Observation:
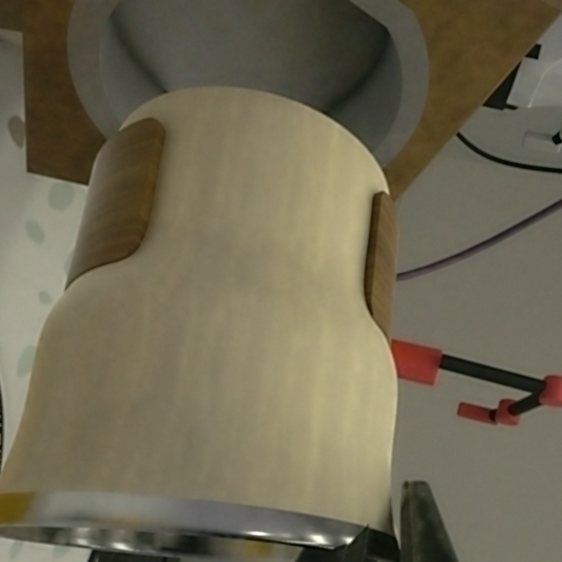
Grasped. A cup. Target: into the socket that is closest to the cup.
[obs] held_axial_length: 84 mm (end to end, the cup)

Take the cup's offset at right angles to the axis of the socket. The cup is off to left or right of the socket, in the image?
Left
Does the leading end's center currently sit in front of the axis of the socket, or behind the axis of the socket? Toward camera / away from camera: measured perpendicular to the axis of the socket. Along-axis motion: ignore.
Behind
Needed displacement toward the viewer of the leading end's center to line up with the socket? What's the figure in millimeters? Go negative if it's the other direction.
4.9
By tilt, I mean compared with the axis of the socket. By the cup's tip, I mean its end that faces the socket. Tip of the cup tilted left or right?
Right
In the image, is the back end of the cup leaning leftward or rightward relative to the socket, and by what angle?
Leftward, 8°
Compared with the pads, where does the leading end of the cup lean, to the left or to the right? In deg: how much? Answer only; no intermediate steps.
3° right
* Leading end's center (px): (256, 193)
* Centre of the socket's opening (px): (257, 99)
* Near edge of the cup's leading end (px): (253, 84)
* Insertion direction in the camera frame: [-0.07, -0.96, 0.29]
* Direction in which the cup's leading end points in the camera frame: [0.07, -0.95, 0.31]
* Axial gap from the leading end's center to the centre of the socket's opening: 23.1 mm
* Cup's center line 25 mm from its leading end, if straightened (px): (258, 287)
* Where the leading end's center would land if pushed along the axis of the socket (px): (254, 115)
